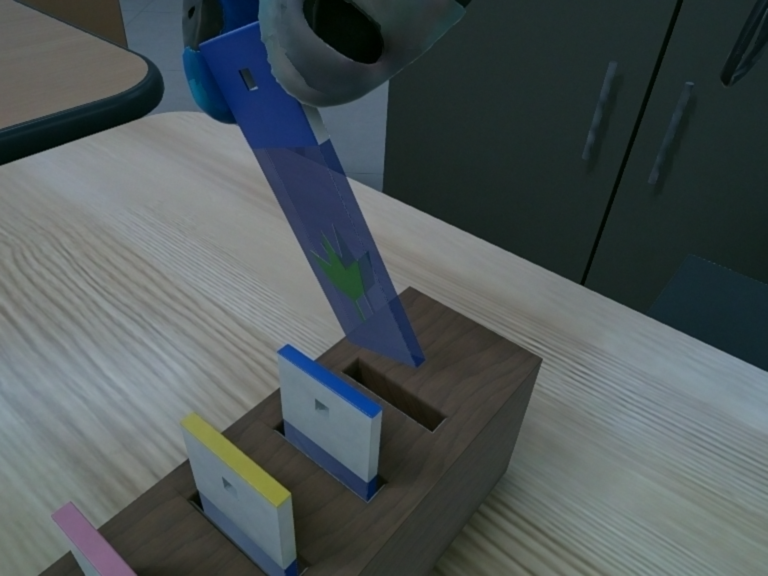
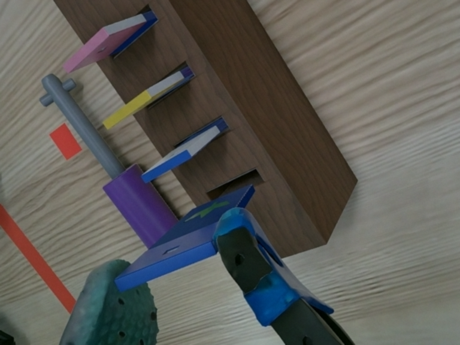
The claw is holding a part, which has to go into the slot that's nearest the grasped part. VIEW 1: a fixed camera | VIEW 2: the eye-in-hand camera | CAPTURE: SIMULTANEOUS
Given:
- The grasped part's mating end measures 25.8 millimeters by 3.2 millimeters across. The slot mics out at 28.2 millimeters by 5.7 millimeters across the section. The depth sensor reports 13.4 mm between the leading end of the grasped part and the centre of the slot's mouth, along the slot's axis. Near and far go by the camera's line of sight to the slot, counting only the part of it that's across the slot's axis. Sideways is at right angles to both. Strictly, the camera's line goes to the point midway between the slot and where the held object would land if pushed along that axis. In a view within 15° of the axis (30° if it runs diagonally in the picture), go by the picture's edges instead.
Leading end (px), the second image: (223, 200)
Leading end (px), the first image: (385, 350)
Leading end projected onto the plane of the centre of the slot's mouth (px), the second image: (238, 183)
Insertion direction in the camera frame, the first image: [-0.05, 0.77, 0.64]
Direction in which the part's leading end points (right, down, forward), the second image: [0.17, -0.15, 0.97]
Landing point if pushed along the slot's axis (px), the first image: (382, 387)
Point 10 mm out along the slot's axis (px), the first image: (396, 366)
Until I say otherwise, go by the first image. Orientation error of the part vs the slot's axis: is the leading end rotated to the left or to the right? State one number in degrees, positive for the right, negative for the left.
24.6
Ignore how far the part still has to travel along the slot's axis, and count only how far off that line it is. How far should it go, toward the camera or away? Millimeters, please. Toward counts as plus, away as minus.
+1.4 mm
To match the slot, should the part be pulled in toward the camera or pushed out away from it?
Pulled in
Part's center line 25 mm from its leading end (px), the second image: (209, 215)
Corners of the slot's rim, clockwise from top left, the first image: (342, 371), (359, 358), (448, 415), (433, 432)
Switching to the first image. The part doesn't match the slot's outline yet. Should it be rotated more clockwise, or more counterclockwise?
It should be rotated more counterclockwise.
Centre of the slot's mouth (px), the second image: (232, 187)
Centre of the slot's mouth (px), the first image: (393, 393)
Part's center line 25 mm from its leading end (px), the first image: (344, 264)
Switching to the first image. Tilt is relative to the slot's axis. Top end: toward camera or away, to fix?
toward
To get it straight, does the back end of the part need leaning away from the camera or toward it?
Toward the camera
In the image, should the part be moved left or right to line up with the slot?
Right
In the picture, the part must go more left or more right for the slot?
More right
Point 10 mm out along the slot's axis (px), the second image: (221, 199)
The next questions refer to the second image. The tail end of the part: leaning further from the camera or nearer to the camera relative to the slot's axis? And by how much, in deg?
25.8 degrees nearer
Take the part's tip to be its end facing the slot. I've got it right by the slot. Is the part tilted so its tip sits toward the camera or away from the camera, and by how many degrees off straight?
Tip away from the camera, 25.8°
